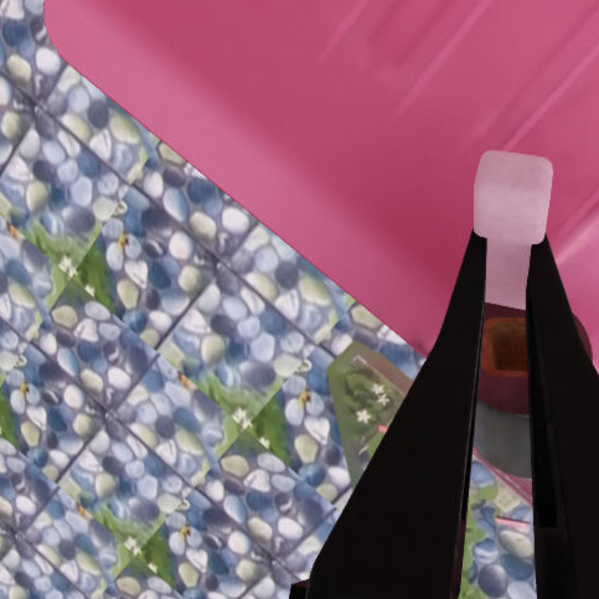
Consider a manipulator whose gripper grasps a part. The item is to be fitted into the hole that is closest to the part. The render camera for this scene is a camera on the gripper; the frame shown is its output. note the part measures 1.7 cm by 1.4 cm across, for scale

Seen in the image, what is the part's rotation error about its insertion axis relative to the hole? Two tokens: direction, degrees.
clockwise 7

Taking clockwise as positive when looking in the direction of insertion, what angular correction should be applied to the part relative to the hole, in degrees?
-7°

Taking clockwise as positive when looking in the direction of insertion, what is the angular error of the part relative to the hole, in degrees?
7°

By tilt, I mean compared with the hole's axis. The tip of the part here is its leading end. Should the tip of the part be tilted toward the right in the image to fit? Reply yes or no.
yes

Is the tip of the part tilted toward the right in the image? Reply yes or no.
no

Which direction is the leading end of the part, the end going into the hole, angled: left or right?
left

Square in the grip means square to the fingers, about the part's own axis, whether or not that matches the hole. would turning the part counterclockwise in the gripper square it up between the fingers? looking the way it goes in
yes

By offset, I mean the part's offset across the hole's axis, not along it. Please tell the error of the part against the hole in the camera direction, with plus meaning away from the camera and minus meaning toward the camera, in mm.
+4.7 mm

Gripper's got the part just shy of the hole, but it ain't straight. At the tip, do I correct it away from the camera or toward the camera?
Toward

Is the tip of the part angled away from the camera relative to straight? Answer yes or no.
yes

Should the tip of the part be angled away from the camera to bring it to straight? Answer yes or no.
no

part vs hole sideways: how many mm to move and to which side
2.9 mm, right
